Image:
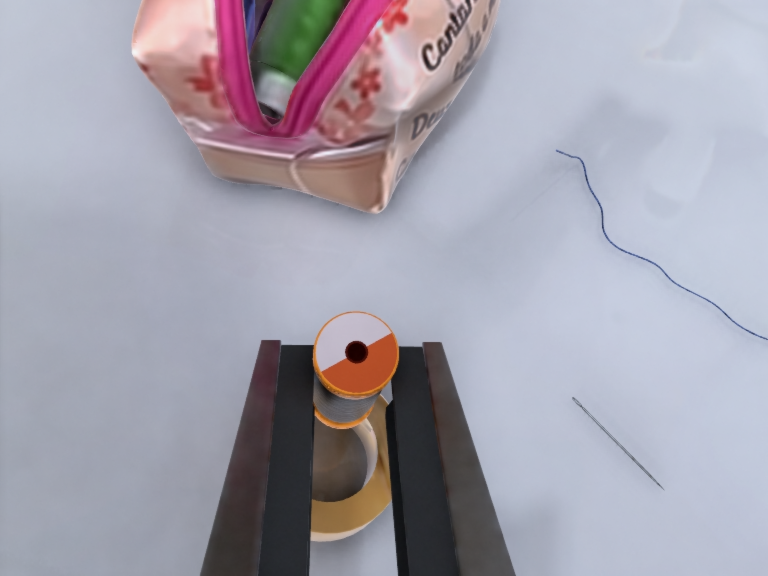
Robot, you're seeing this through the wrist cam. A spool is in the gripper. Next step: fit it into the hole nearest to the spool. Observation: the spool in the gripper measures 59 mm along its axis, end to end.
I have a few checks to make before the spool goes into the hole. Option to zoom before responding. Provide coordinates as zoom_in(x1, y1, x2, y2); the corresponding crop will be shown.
zoom_in(150, 240, 460, 550)
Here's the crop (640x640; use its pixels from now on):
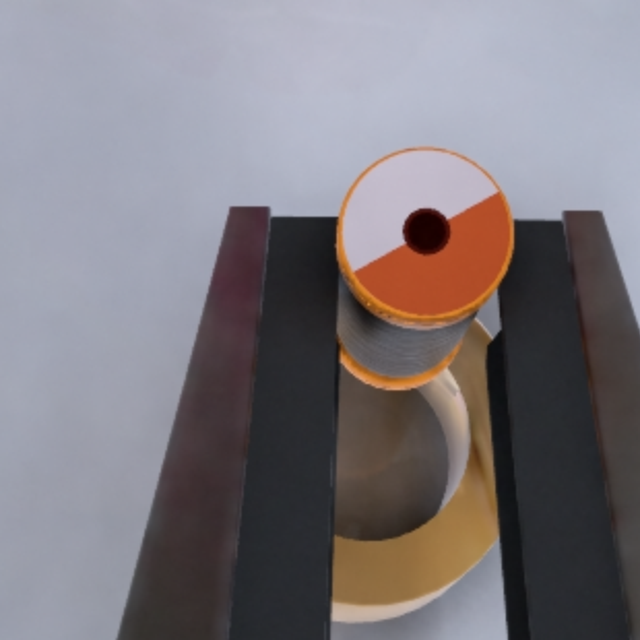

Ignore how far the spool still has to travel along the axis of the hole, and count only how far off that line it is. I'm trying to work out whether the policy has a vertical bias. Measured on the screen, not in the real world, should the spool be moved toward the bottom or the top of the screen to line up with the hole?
Bottom

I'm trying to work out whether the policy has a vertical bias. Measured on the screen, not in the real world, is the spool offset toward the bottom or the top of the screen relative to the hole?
Top

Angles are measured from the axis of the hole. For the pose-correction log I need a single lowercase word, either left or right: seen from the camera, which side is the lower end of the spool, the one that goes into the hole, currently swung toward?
right

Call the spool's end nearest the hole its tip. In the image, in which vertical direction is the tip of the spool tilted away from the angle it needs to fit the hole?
Up

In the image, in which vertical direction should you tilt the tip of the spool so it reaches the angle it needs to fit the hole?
Down

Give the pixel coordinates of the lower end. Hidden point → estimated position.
[396, 322]

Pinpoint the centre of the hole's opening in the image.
[366, 431]

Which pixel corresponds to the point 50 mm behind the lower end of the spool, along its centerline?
[421, 248]

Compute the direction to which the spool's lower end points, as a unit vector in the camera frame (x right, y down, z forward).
[-0.10, 0.28, 0.96]

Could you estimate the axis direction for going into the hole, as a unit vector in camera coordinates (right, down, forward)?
[-0.16, 0.37, 0.92]

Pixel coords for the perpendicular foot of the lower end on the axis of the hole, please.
[374, 416]

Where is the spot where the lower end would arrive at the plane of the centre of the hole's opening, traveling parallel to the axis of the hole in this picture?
[387, 341]
